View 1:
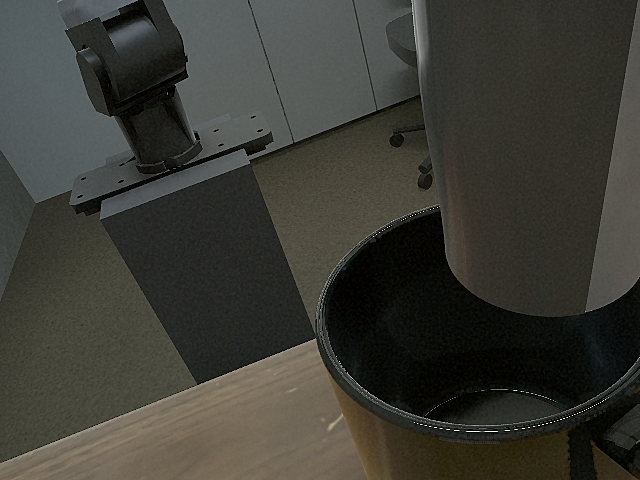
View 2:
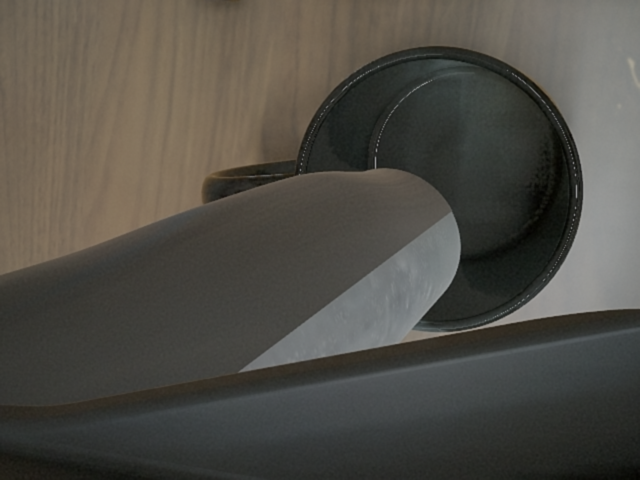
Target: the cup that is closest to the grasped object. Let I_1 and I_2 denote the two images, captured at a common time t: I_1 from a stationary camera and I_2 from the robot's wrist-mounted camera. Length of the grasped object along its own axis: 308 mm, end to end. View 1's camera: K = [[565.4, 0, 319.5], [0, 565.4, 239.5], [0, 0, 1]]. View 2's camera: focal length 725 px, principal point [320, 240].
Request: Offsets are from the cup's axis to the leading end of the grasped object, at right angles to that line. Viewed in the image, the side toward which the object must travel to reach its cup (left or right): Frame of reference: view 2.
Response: Right
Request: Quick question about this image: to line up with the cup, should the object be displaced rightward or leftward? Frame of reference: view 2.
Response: It should be displaced rightward.
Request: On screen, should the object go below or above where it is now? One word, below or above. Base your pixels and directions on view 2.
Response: above
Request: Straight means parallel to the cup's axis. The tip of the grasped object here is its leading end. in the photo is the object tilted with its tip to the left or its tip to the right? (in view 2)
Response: right
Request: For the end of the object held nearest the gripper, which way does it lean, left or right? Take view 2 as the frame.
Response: left
